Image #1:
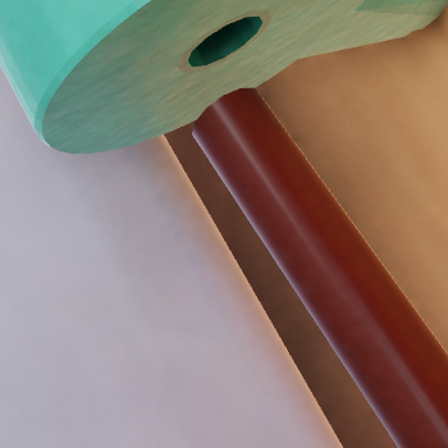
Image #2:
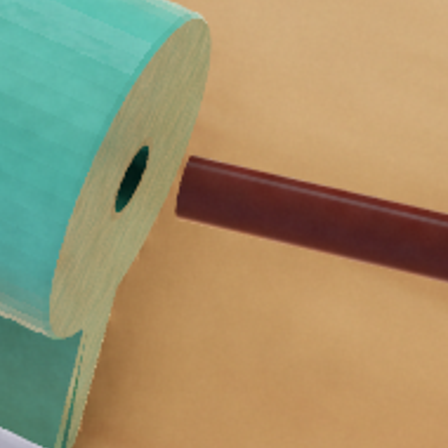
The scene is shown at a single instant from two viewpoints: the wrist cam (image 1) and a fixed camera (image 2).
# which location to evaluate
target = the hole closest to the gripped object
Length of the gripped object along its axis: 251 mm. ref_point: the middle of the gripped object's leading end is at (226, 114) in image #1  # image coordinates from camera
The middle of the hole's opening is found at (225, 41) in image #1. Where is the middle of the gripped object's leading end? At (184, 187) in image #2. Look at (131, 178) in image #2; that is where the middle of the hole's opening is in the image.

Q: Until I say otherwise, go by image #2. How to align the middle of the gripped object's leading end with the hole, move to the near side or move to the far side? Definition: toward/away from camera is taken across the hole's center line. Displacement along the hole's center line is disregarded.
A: Far side

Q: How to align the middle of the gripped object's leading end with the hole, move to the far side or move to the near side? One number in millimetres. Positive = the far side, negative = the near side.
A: +3.3

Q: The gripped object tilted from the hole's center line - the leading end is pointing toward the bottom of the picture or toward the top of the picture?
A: Down

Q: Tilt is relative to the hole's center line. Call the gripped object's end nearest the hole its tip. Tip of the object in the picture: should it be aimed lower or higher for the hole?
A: higher
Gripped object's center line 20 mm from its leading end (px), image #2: (380, 232)
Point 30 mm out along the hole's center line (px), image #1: (421, 359)

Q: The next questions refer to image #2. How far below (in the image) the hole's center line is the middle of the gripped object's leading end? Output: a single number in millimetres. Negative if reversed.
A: -1.4

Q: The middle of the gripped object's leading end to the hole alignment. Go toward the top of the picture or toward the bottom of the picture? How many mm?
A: Down, 1.4 mm
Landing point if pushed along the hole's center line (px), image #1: (190, 55)
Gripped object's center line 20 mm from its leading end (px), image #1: (366, 316)
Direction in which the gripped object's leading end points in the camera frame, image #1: [-0.49, -0.70, 0.52]
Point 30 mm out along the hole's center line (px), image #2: (403, 301)
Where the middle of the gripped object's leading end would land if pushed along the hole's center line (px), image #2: (130, 162)

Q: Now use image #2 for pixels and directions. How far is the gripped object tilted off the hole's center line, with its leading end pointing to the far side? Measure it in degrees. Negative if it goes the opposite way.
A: -2.1

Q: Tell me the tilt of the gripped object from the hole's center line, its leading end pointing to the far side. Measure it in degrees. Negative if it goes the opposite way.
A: -2.1
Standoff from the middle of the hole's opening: 6.0 mm

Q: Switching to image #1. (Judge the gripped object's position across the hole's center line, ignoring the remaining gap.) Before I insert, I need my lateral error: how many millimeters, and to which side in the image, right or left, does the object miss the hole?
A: 3.1 mm, left
